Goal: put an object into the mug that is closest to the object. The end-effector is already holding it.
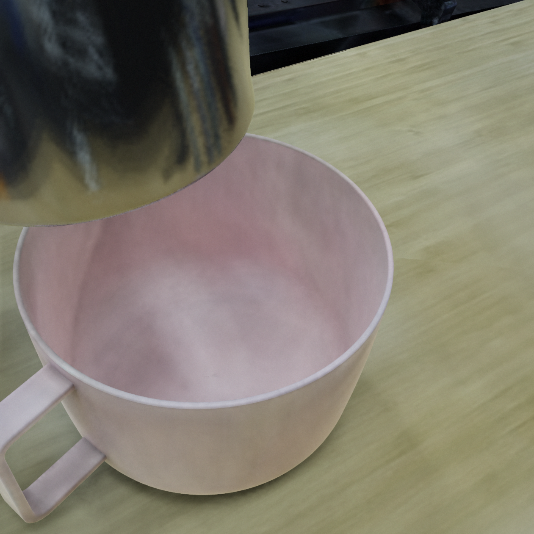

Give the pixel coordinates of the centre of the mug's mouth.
(207, 242)
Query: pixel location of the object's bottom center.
(94, 125)
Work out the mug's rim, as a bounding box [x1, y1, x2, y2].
[18, 133, 388, 401]
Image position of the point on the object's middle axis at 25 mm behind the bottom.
(60, 20)
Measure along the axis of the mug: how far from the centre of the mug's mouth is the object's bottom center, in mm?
63.3 mm
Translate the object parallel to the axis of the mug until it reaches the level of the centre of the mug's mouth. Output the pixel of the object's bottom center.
(127, 296)
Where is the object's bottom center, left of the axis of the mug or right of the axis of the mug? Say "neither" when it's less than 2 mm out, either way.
Left
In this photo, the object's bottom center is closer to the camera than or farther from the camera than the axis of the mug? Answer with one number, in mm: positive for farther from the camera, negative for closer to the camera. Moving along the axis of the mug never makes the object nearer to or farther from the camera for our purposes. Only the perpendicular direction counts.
-19.9
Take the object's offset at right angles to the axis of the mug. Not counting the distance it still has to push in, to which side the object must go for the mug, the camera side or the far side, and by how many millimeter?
To the far side, 19.9 mm.
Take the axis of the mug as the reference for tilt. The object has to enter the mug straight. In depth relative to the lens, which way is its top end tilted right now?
Away from the lens
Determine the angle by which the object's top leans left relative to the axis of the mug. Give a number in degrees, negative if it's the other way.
+7
